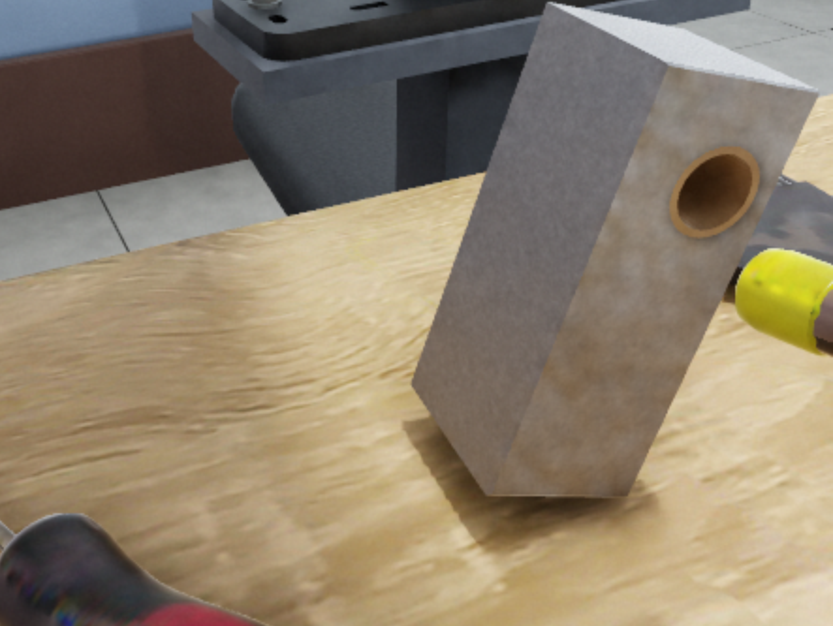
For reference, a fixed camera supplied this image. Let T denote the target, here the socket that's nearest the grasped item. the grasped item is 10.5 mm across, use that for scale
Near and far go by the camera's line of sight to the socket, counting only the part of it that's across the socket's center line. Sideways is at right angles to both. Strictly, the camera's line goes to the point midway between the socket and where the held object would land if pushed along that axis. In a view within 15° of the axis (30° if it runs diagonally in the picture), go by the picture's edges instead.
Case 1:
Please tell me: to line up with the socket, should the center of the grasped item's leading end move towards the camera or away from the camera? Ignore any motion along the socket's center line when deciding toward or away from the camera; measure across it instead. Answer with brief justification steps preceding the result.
Leading end at (755, 283), socket at (714, 192)
Gap along the axis ≈ 18.0 mm
Pushed straight in, it lands at (663, 217)
Its miss has a component of 23.9 px towards the camera
Scale that way ≈ 5.3 px/mm
Offset = 23.9 / 5.3 = 4.5 mm
Answer: away
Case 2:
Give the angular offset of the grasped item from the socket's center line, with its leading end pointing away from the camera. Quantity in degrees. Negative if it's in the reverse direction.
-7
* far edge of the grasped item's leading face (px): (774, 297)
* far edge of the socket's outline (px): (739, 210)
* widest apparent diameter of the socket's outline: 88 px
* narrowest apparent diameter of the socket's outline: 60 px
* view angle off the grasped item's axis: 59 degrees
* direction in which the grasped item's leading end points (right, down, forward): [-0.46, -0.26, 0.85]
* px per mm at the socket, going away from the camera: 5.2
